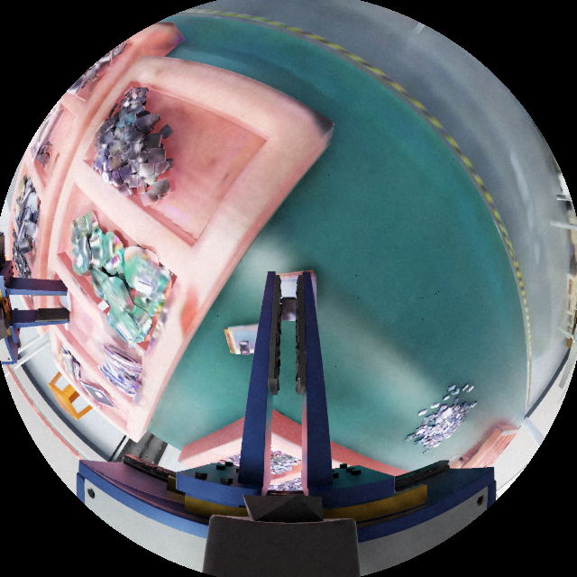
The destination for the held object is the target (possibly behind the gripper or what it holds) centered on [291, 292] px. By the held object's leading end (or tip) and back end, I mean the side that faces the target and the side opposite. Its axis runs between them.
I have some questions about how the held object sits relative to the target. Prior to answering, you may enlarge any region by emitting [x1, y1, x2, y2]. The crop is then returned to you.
[230, 230, 330, 330]
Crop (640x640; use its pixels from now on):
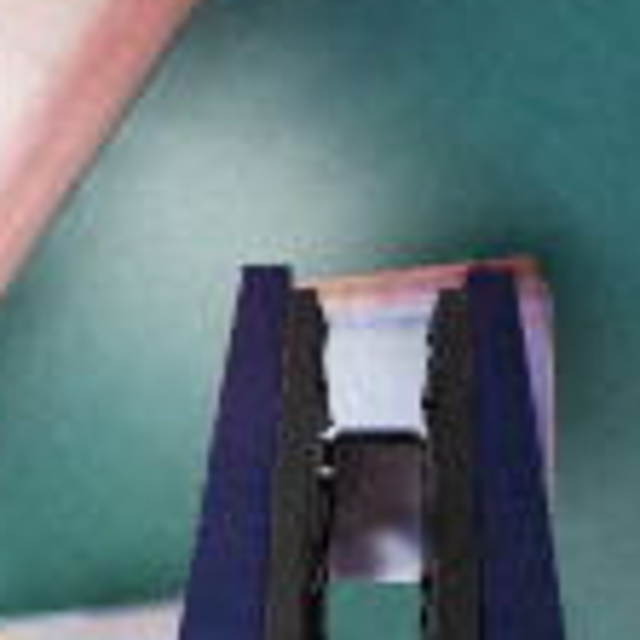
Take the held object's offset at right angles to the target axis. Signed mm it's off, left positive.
1.9 mm
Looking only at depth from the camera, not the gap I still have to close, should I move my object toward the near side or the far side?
Toward the far side.
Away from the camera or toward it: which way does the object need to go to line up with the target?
away
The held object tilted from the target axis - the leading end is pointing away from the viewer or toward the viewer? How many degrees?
Can't tell exactly from this view: probably between 26° toward and 14° away. A closer look or another angle would help.
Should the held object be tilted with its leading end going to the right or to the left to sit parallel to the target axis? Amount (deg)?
Unclear from this view: somewhere between 28° left and 12° right. I'd look again from closer, or from another side.
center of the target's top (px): (396, 399)
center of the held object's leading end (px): (377, 500)
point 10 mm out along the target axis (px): (396, 426)
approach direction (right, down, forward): [0.01, -0.28, 0.96]
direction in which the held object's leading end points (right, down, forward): [0.01, -0.29, 0.96]
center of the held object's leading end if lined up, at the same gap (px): (398, 547)
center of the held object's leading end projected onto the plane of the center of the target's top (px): (380, 363)
